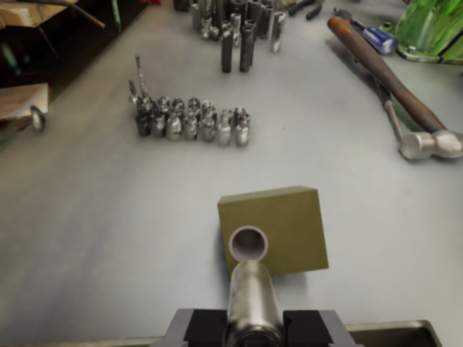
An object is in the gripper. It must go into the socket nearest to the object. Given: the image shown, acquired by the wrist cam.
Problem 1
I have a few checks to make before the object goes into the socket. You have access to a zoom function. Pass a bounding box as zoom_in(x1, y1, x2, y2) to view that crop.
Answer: zoom_in(140, 157, 330, 347)
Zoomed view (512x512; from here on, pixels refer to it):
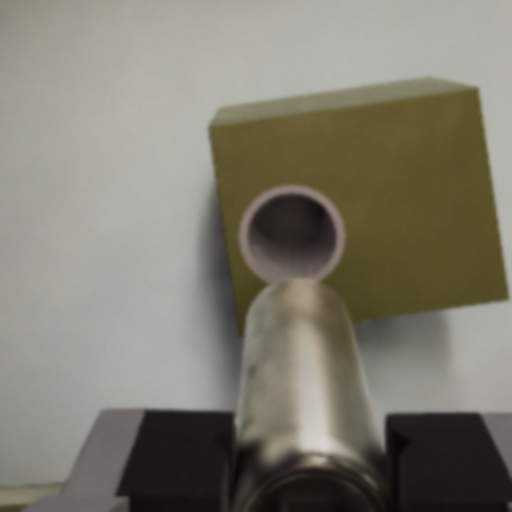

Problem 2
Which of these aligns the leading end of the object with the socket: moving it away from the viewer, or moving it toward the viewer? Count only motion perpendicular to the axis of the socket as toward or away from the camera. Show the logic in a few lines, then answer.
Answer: Leading end at (297, 326), socket at (291, 236)
Gap along the axis ≈ 37.4 mm
Pushed straight in, it lands at (288, 257)
Its miss has a component of 20.1 px away from the viewer
Scale that way ≈ 4.58 px/mm
Offset = 20.1 / 4.58 = 4.4 mm
=> toward

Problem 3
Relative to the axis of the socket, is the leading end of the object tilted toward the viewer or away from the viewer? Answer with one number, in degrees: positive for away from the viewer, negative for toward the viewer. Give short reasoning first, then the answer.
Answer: Leading end at (297, 326)
30 mm back along its center line: (305, 428)
If it were straight, that would be at (310, 422)
The difference has a component of 5.5 px away from the viewer
At about 7.99 px/mm, that's 5.5 / 7.99 = 0.7 mm
Its tail end leans asin(0.7 / 30) = 1° that way, so its leading end points toward the viewer
=> -1

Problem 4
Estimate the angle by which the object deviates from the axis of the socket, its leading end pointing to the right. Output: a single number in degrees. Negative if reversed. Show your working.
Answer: Leading end at (297, 326)
30 mm back along its center line: (305, 428)
If it were straight, that would be at (310, 422)
The difference has a component of 5.8 px to the left
At about 8.05 px/mm, that's 5.8 / 8.05 = 0.7 mm
Its tail end leans asin(0.7 / 30) = 1° that way, so its leading end points to the right
=> +1
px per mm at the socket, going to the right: 4.6
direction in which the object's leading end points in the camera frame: [0.04, -0.04, 1.00]
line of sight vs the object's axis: 23 degrees
